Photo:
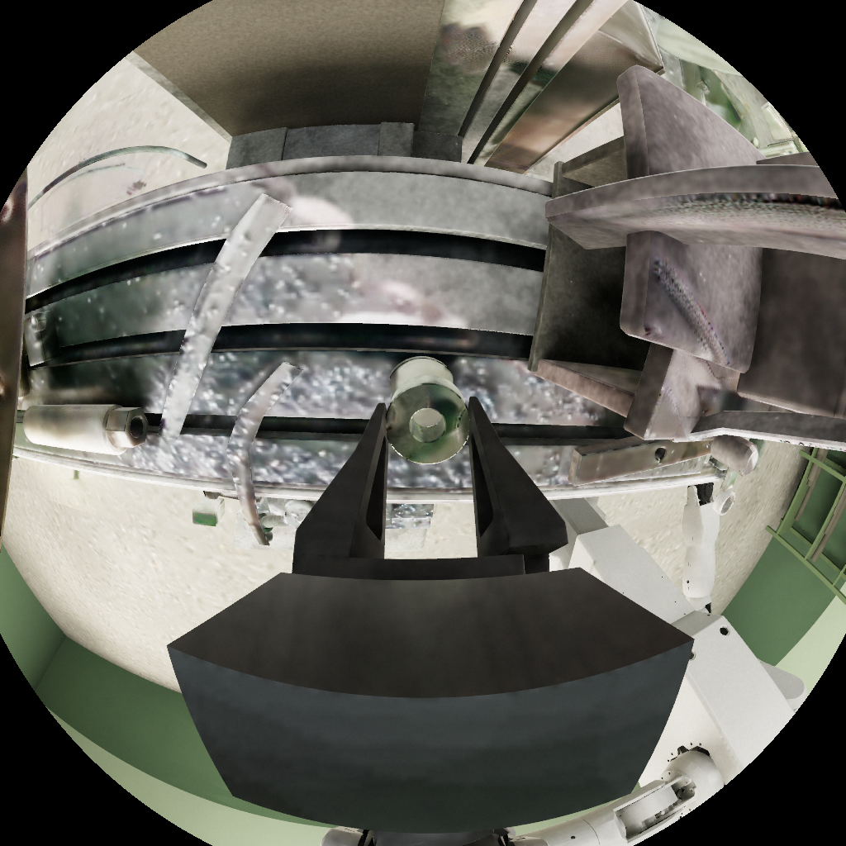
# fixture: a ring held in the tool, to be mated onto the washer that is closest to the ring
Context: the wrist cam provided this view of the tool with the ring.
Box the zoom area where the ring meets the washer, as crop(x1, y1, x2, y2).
crop(340, 330, 510, 500)
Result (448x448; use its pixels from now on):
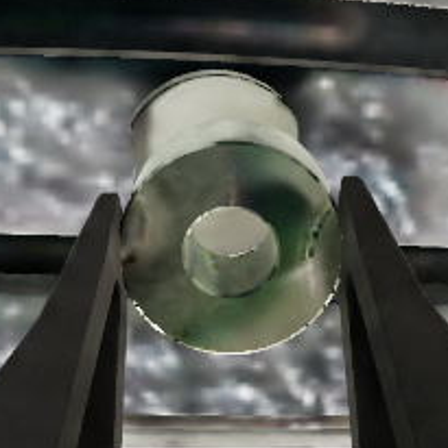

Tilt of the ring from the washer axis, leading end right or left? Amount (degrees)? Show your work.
Leading end at x=231, y=217
20 mm back along its center line: x=230, y=251
If it were straight, that would be at x=242, y=254
The difference has a component of 10.5 px left
At about 5.69 px/mm, that's 10.5 / 5.69 = 1.8 mm
Its rear end leans asin(1.8 / 20) = 5° that way, so its leading end points right
=> 5° right
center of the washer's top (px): x=216, y=169
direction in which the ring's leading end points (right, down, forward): [0.02, -0.33, 0.94]
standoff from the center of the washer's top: 36.7 mm
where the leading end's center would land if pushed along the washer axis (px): x=215, y=167
